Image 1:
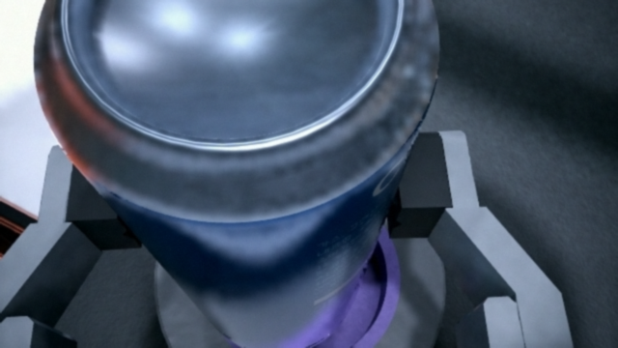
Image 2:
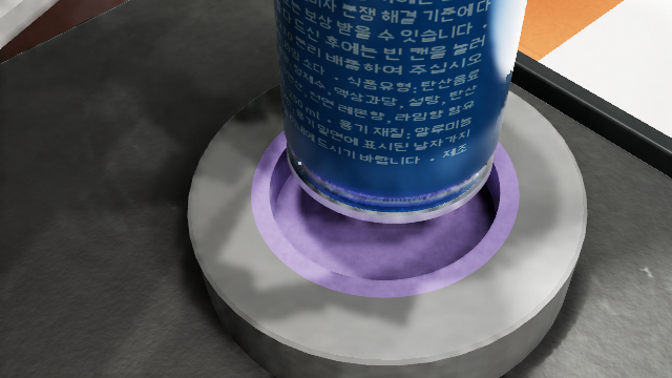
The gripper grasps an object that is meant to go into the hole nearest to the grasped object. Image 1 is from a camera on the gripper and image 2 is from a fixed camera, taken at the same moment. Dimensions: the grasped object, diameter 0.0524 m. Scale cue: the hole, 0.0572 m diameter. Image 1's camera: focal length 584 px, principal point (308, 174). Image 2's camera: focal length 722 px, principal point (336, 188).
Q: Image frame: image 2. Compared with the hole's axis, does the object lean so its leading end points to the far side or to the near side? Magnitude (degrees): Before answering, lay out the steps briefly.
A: If it were straight, the object would be seen about 44° from end-on
It's seen about 48° from end-on
Its top leans 48 - 44 = 4° to the far side, so its leading end points to the near side
=> 4° to the near side
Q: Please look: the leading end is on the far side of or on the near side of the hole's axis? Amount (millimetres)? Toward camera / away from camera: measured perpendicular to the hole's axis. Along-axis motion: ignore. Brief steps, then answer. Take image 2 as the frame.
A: Image 2: leading end at (389, 148), hole at (383, 183)
Image 1: leading end at (278, 273), hole at (303, 272)
Let g be the gap along the axis, d the offset away from image 2's camera, and s the offset to the right in image 2
s ≈ 1.5 mm
In image 2 it looks 8.8 mm out along the axis: 0.66 g + 0.75 d = 8.8
In image 1 it looks -3.4 mm out along the axis: 0.24 g - 0.63 d + 0.74 s = -3.4
Solving: g = 3.6 mm, d = 8.5 mm
=> 8.5 mm to the far side
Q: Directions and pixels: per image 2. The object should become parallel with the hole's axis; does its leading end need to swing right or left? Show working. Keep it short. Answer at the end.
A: Leading end at (389, 148)
30 mm back along its center line: (395, 48)
If it were straight, that would be at (388, 55)
The difference has a component of 6.6 px right
At about 4.51 px/mm, that's 6.6 / 4.51 = 1.5 mm
Its top leans asin(1.5 / 30) = 3° that way, so its leading end points left
=> Right
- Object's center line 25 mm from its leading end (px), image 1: (274, 252)
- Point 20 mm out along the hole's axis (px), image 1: (308, 257)
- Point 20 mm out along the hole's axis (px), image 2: (382, 126)
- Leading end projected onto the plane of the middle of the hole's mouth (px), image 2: (389, 158)
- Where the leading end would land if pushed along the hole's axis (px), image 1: (277, 276)
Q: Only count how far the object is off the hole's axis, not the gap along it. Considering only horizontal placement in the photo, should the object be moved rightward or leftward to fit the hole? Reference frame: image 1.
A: It should be moved rightward.
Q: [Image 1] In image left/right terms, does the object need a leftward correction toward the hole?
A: No
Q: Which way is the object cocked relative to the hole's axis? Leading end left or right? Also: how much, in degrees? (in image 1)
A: 5° right
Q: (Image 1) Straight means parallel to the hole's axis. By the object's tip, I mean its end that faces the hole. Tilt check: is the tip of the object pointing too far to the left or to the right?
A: right
